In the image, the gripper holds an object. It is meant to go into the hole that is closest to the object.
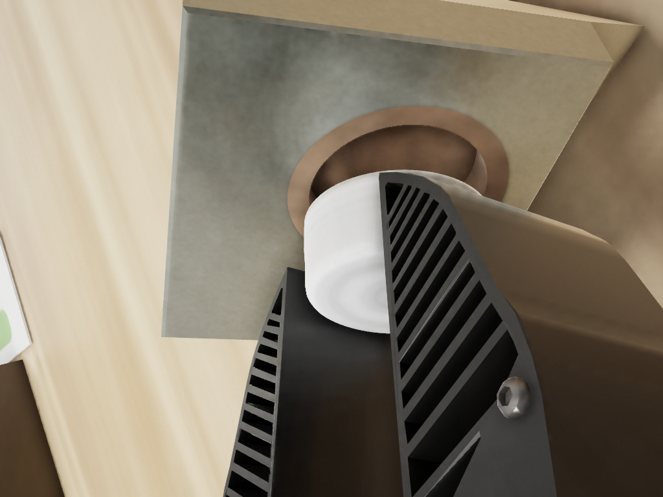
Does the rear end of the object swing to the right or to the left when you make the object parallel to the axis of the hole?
right

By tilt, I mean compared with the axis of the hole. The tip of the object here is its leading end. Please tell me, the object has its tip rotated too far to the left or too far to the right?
Too far to the right.

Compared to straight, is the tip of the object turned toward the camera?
Yes

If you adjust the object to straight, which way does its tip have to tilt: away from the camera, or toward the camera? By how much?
Away from the camera, 8 degrees

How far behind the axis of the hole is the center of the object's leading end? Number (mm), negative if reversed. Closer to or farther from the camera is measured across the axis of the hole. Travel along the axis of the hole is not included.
-2

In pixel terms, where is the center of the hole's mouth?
[398, 194]

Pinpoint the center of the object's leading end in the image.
[397, 225]

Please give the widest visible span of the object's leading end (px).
188

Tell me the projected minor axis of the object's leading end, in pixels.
102

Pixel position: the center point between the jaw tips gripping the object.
[401, 244]

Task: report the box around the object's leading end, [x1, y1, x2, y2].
[304, 168, 491, 271]

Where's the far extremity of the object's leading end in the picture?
[409, 270]

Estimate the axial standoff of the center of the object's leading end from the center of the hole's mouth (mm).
9

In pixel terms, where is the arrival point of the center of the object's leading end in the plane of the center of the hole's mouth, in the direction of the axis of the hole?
[388, 186]
